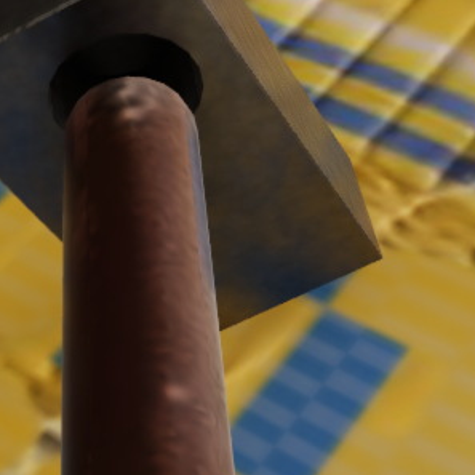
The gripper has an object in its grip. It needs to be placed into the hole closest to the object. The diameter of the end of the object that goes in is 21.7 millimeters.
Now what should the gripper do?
Swing the object's back end 4 degrees right and 4 degrees farther from the camera, pivoting on its leading end. Move the object 5 mm closer to the camera. Then slide it straight in.
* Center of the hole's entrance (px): [126, 94]
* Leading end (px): [130, 124]
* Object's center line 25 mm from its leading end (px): [135, 228]
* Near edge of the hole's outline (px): [116, 34]
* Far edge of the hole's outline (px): [135, 149]
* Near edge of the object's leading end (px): [122, 74]
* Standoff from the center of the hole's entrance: 2 mm
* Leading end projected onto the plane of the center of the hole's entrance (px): [128, 114]
